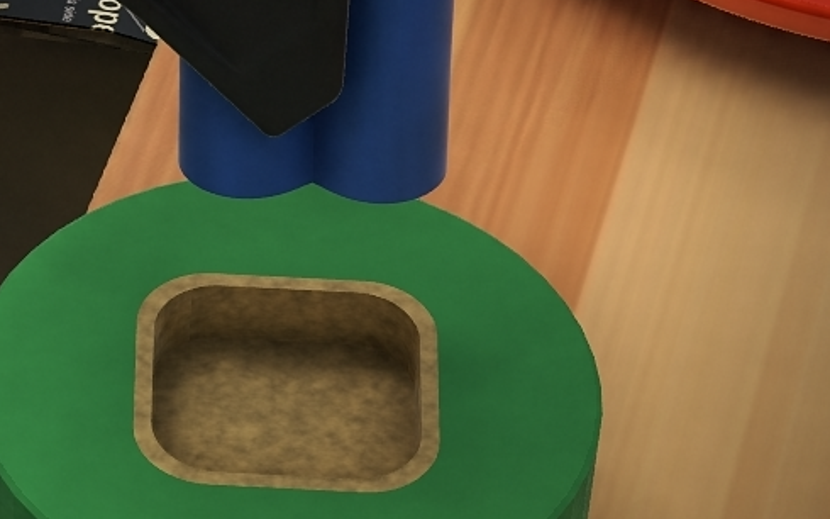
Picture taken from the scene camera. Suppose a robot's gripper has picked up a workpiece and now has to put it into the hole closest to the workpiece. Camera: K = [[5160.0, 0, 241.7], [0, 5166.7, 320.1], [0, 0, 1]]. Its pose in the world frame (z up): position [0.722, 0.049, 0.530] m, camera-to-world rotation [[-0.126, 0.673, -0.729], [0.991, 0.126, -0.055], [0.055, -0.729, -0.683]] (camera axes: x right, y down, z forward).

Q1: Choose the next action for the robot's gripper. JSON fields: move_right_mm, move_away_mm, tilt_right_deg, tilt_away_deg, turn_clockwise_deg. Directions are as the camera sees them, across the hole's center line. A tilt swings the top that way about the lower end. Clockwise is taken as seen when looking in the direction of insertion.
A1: {"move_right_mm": -0.9, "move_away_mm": -11.5, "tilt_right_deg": 3, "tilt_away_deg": -8, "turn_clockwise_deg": -2}
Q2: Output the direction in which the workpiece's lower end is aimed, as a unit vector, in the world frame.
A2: [0.14, 0.06, -0.99]
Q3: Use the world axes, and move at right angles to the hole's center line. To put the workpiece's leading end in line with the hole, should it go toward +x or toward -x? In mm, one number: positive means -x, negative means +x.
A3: -11.5
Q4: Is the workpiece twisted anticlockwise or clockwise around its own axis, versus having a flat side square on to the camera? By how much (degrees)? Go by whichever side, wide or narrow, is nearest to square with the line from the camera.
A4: Clockwise, 1 degree
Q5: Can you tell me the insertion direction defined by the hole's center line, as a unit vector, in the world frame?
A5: [0.00, 0.00, -1.00]
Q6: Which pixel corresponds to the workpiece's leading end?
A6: [314, 129]
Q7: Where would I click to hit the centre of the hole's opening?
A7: [286, 380]
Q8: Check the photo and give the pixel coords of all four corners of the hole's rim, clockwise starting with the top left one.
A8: [156, 282], [419, 295], [422, 482], [148, 468]
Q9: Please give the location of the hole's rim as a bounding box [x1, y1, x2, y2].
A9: [148, 282, 422, 482]
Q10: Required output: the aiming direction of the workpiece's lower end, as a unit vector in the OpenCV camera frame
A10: [-0.02, 0.82, 0.57]
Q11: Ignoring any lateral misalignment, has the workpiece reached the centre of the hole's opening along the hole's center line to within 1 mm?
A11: No
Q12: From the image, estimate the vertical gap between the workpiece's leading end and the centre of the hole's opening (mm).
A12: 36.4 mm
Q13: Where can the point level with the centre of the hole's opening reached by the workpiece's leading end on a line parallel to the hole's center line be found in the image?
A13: [297, 324]
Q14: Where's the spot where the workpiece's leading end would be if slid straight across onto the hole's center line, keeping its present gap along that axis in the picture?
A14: [303, 184]
